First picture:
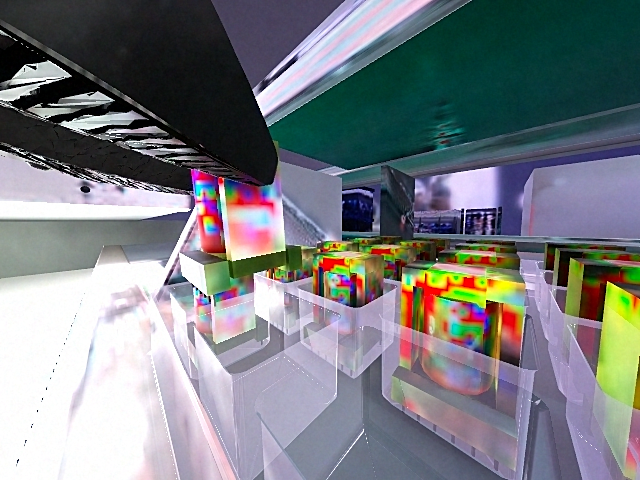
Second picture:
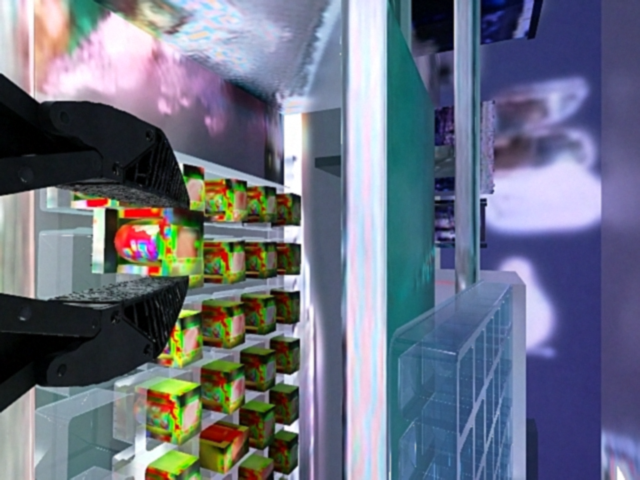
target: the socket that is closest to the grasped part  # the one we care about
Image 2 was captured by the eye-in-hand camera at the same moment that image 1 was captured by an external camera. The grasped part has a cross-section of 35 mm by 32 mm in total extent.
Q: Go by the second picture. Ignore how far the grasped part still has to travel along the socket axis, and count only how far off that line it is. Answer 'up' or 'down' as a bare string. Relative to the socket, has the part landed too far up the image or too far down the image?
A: up

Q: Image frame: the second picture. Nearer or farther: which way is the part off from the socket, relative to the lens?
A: Nearer

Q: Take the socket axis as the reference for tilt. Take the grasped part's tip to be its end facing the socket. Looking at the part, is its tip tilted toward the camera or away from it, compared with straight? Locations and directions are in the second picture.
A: away

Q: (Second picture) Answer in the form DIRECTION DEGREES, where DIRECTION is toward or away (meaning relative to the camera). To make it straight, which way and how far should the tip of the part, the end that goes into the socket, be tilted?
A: toward 3
